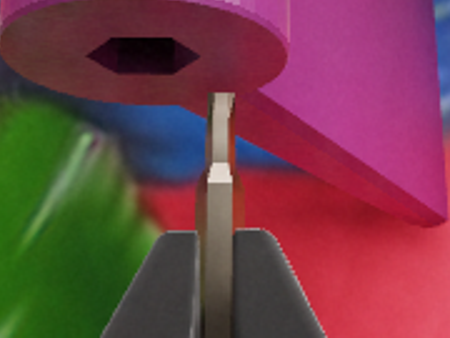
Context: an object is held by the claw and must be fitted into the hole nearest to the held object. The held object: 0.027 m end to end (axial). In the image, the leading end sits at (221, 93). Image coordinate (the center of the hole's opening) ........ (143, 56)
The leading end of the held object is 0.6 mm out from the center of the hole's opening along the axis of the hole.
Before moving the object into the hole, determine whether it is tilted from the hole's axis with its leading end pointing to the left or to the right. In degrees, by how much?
Left, 1°
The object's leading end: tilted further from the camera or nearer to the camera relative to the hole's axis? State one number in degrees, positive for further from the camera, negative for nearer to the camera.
-1
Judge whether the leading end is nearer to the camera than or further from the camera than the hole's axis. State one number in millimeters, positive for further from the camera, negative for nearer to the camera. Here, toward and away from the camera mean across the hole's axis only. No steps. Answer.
7.3
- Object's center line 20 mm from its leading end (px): (218, 313)
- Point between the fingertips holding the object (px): (216, 285)
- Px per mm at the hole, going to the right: 11.0
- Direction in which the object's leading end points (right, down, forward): [0.01, -0.87, 0.49]
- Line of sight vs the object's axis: 71°
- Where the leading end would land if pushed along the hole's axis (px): (221, 87)
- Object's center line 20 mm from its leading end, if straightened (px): (215, 312)
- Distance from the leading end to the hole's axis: 10.4 mm
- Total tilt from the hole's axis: 1°
